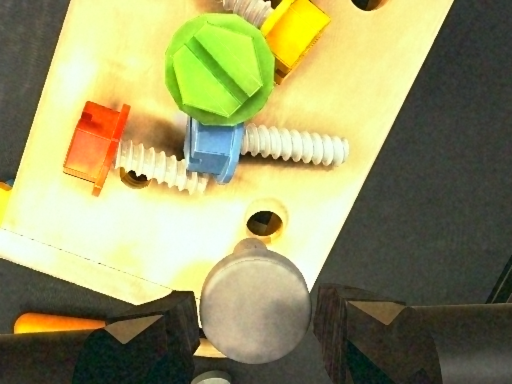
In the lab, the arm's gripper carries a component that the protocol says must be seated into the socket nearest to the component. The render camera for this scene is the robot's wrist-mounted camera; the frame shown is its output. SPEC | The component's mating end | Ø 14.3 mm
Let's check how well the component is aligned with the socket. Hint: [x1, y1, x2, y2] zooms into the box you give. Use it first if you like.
[140, 150, 320, 330]
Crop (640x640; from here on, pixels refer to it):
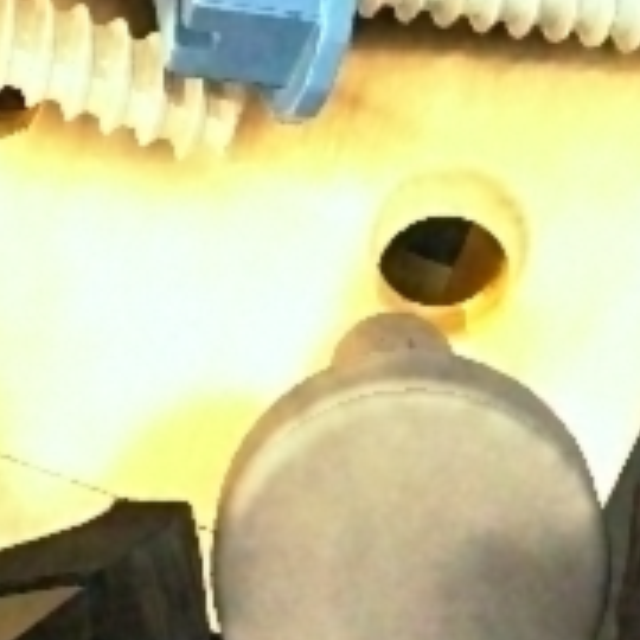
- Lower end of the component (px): (393, 372)
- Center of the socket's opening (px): (444, 280)
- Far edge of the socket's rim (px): (450, 343)
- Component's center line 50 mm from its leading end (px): (410, 556)
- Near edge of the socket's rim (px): (437, 215)
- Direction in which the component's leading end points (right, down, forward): [-0.04, -0.19, 0.98]
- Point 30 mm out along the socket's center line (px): (459, 388)
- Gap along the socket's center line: 9.9 mm
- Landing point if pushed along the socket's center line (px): (391, 338)
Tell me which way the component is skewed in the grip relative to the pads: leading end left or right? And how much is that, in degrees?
Left, 1 deg
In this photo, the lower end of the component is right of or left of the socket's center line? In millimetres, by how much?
Left, 6.6 mm
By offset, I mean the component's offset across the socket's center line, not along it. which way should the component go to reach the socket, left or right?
right
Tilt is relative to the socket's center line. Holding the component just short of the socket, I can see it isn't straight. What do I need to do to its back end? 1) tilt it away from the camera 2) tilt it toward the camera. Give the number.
1
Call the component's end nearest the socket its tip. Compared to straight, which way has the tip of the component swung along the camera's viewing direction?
Away from the camera
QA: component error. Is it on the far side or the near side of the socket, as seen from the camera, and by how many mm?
Far side, 6.3 mm
